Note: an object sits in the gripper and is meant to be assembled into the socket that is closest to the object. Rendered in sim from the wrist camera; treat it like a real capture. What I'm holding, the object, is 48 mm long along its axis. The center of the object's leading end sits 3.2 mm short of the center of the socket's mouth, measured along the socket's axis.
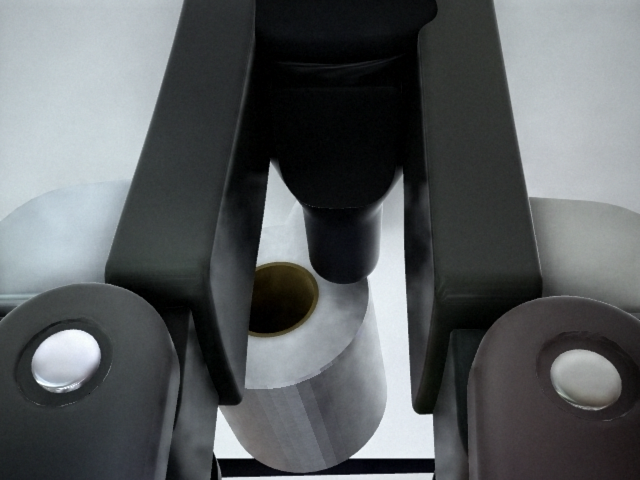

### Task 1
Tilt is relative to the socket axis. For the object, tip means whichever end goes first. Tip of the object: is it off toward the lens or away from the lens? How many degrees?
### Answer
Away from the lens, 11°

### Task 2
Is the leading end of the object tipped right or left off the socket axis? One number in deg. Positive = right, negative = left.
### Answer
-4

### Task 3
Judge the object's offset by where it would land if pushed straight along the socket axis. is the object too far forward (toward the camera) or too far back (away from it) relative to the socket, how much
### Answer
too far back, 2 mm

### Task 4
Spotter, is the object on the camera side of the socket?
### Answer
No

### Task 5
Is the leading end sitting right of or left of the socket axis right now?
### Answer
Right

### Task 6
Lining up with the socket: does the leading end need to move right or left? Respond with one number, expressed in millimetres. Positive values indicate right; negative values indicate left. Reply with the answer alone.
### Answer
-12

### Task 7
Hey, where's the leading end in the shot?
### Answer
(344, 254)

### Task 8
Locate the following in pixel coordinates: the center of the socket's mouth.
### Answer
(272, 298)

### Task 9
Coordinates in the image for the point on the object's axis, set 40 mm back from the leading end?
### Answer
(339, 64)

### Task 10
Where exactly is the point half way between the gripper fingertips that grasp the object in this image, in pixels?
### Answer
(338, 63)

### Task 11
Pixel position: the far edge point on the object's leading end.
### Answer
(335, 224)

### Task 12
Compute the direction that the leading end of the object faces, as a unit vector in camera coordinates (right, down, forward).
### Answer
[0.04, 0.50, 0.86]

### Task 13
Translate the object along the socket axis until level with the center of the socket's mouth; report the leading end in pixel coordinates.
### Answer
(346, 266)

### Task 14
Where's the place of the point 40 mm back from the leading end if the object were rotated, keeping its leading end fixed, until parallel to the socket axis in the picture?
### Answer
(297, 25)
